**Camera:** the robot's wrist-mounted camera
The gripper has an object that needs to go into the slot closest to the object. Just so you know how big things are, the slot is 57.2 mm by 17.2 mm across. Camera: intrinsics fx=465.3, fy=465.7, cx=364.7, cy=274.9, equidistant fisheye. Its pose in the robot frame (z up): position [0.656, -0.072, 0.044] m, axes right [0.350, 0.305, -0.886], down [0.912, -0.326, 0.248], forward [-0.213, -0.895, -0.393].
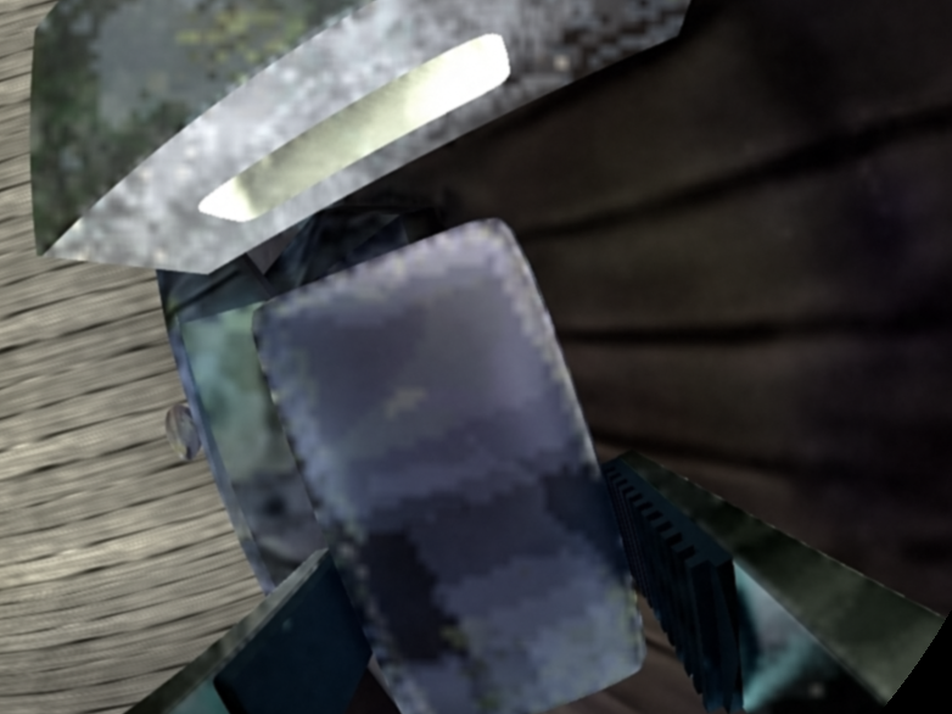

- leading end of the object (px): [375, 264]
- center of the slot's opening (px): [349, 137]
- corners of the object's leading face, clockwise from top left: [246, 306], [500, 208], [492, 227], [268, 313]
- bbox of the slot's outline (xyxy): [187, 25, 513, 224]
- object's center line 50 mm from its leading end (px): [466, 516]
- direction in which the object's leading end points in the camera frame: [-0.33, -0.92, 0.22]

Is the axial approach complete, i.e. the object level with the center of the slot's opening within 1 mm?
no
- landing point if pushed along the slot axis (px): [344, 185]

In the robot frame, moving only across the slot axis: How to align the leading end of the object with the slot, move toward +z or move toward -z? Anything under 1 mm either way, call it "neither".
+z

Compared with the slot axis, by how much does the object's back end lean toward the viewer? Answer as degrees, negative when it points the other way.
0

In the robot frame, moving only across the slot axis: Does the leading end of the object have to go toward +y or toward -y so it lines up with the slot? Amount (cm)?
+y, 1.7 cm

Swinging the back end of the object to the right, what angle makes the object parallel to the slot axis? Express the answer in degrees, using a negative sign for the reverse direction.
+1

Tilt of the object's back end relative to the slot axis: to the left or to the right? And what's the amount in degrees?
left, 1 deg

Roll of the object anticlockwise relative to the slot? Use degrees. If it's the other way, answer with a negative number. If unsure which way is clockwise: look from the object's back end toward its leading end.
-15

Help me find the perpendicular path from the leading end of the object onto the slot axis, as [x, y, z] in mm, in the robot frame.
[0.0, 17.3, 4.1]

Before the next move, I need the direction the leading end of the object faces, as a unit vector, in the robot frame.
[-1.00, 0.00, -0.02]

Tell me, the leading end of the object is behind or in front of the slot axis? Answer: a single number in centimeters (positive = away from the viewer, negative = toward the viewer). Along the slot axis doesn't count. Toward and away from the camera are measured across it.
+1.7

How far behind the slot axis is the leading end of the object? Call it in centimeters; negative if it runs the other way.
+1.7
